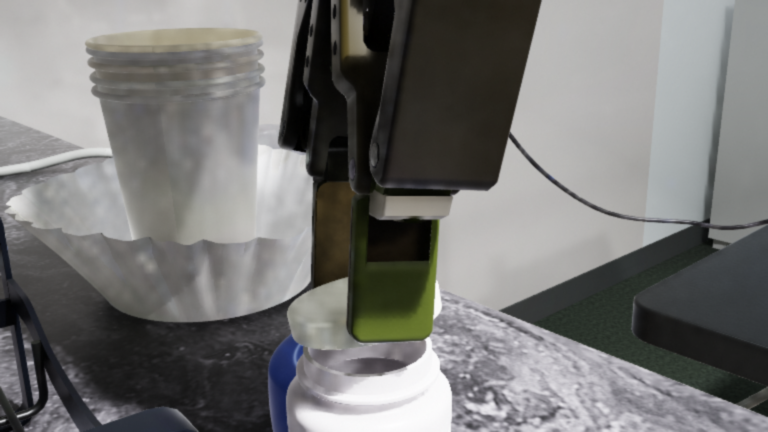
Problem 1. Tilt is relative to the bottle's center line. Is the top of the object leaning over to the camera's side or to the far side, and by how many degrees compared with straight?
To the far side, 6.0 degrees.
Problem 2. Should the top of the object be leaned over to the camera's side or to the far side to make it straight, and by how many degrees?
To the camera's side, 6.0 degrees.
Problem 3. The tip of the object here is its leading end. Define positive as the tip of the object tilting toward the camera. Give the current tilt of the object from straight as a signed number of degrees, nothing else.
6.0
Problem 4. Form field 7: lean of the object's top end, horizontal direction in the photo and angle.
Left, 9.7°
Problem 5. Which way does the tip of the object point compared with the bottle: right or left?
Right
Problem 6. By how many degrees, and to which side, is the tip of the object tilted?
9.7° to the right
